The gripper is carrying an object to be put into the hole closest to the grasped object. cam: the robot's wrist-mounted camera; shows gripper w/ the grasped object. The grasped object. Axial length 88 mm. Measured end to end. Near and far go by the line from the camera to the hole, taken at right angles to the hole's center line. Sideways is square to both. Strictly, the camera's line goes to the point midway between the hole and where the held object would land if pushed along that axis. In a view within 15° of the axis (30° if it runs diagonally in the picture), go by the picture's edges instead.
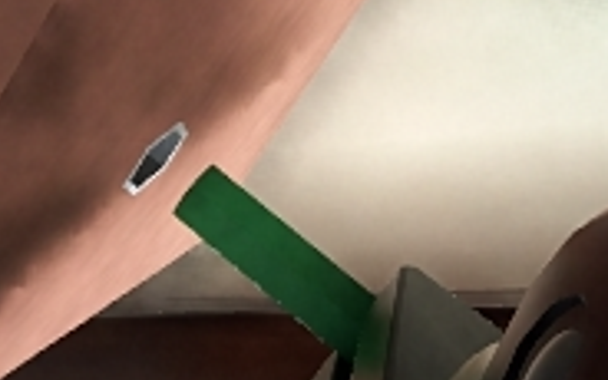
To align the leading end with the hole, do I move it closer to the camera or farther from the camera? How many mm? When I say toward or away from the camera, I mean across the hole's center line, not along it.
2.1 mm farther
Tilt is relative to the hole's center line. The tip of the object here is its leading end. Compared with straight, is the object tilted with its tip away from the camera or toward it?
It's tilted with its tip toward the camera.
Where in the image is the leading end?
(192,189)
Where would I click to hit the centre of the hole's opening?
(156,158)
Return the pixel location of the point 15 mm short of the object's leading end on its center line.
(298,277)
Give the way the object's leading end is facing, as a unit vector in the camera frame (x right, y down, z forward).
[-0.78, -0.59, 0.18]
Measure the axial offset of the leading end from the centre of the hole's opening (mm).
6.0
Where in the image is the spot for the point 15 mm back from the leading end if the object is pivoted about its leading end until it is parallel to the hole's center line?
(297,278)
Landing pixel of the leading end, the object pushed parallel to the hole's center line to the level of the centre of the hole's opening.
(153,155)
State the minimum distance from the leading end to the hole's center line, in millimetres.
2.1
